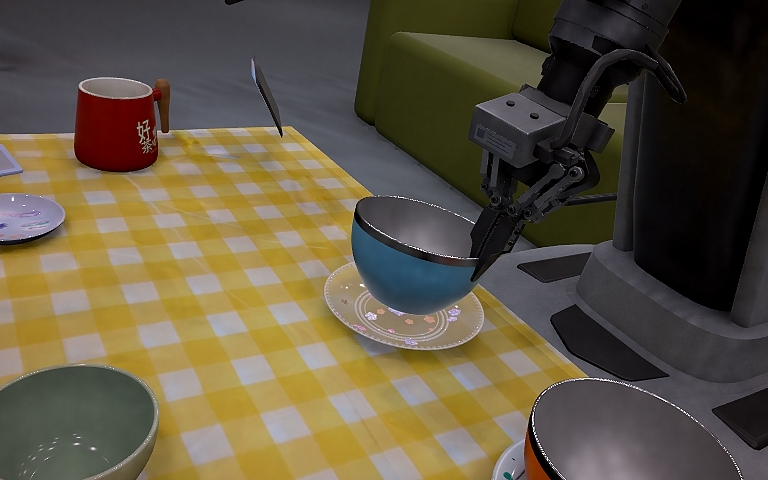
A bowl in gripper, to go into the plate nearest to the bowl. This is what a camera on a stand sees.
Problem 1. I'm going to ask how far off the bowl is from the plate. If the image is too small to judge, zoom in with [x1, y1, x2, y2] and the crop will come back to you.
[220, 190, 490, 460]
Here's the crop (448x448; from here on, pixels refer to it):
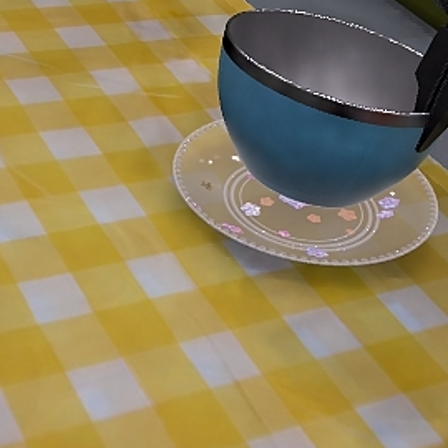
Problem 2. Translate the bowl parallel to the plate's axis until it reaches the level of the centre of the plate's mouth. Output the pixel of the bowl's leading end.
(302, 186)
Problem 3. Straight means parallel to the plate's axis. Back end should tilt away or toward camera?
toward
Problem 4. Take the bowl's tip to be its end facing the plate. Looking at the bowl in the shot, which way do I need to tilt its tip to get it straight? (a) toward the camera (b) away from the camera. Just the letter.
b
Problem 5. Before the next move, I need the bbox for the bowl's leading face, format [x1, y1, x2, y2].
[241, 142, 367, 209]
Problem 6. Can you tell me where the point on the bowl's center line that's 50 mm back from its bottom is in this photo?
(332, 89)
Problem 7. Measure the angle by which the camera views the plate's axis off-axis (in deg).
58 degrees
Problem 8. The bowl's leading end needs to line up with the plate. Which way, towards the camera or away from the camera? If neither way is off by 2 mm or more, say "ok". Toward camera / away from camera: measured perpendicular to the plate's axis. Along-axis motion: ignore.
Away
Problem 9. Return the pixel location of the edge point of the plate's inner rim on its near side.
(290, 254)
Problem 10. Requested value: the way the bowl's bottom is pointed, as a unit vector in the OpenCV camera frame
[-0.27, 0.89, 0.36]
